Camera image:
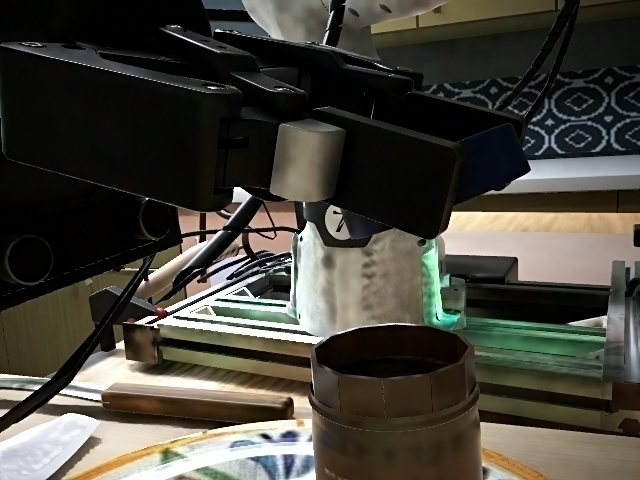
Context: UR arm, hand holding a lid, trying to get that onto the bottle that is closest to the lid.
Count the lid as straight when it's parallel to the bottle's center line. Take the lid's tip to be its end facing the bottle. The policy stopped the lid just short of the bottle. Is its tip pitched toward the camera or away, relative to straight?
Its tip is pitched toward the camera.
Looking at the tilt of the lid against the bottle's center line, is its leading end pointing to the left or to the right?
right
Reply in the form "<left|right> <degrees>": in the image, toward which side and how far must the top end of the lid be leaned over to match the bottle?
right 19
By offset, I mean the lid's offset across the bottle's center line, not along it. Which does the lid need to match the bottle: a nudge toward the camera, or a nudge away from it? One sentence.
It needs a nudge toward the camera.
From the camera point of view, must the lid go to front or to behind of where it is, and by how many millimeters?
To front, 7.8 mm
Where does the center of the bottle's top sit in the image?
[389, 346]
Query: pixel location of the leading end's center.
[438, 205]
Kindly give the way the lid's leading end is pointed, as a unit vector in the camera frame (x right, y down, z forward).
[0.37, 0.93, 0.04]
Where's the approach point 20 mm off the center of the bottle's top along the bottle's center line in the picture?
[386, 275]
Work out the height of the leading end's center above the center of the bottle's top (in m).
0.0373 m
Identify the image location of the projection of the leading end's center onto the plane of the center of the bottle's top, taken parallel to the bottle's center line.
[442, 336]
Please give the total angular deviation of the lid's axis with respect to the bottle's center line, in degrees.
19 degrees
